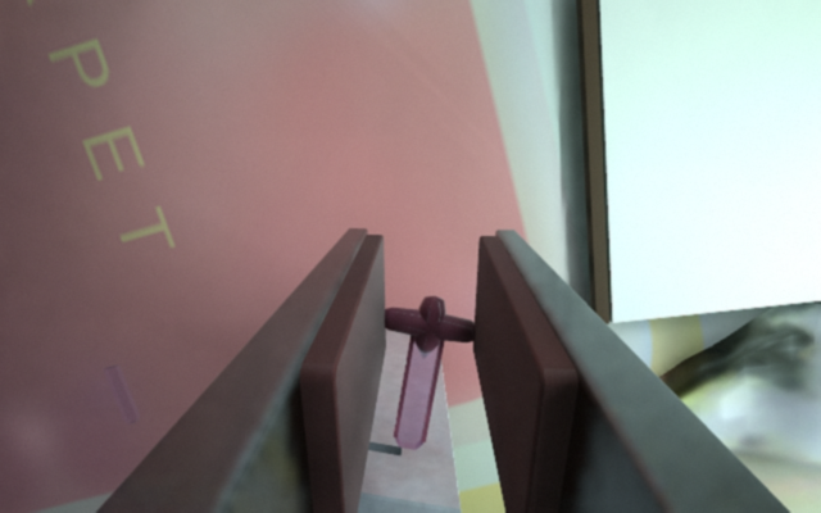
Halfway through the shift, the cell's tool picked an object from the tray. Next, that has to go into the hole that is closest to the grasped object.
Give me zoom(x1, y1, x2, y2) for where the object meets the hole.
zoom(250, 233, 530, 513)
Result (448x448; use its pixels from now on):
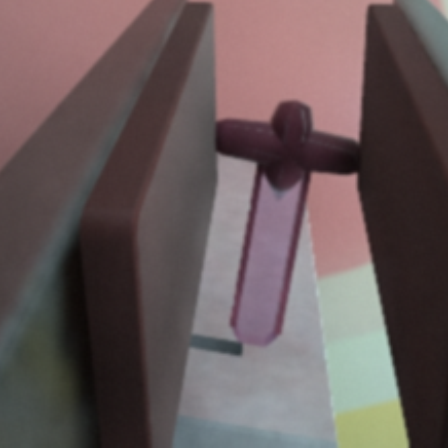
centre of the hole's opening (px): (216, 344)
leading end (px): (252, 340)
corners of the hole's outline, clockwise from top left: (190, 333), (242, 342), (242, 356), (188, 347)
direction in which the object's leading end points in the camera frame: [-0.16, 0.97, 0.16]
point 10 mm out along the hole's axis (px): (228, 275)

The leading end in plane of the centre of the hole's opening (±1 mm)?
no
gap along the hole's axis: 4.5 mm
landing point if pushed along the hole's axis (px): (246, 371)

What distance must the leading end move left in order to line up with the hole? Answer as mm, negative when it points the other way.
4.5

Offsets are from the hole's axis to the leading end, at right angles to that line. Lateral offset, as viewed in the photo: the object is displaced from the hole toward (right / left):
Right

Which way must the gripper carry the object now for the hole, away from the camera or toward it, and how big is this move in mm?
Away from the camera, 4.0 mm.

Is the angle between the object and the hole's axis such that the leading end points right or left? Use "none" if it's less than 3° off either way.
none
